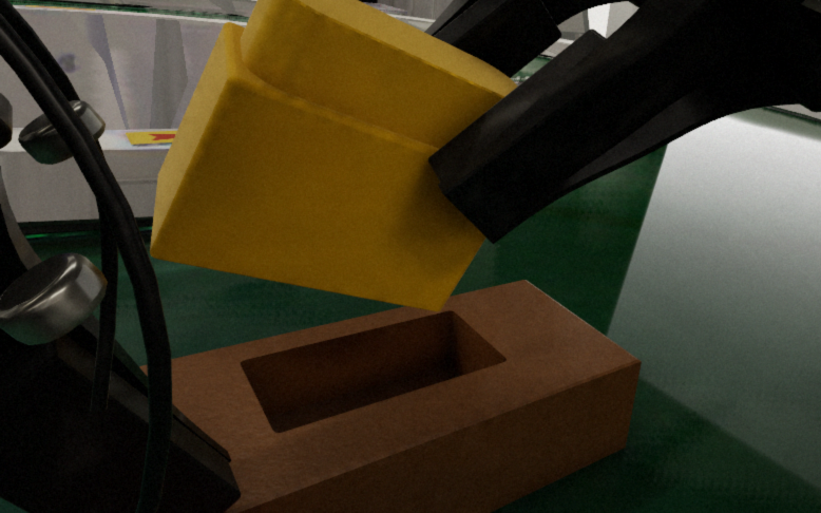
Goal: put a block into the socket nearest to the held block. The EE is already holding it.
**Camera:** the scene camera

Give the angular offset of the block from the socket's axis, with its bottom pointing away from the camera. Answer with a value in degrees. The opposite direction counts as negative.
+8
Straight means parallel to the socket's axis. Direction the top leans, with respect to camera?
Toward the camera.
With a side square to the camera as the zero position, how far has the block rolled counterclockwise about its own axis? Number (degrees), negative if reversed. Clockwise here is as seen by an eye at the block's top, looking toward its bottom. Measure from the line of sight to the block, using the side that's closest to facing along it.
+22
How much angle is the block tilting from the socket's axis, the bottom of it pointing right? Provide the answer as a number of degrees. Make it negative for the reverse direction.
-23
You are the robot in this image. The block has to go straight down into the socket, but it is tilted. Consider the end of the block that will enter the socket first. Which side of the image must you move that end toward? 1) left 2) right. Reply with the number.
2
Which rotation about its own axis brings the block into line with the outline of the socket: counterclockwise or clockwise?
counterclockwise
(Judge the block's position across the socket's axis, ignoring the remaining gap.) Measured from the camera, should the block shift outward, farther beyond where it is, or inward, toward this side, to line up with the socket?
Outward
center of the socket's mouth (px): (379, 361)
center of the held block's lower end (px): (306, 246)
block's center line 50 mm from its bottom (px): (405, 59)
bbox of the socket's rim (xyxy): [238, 309, 508, 434]
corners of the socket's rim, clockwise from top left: (238, 361), (452, 309), (508, 360), (275, 434)
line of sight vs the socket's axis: 57°
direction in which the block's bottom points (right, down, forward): [-0.51, 0.82, 0.27]
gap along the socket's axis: 0.0398 m
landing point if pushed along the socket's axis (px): (303, 394)
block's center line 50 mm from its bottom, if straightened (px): (310, 25)
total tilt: 24°
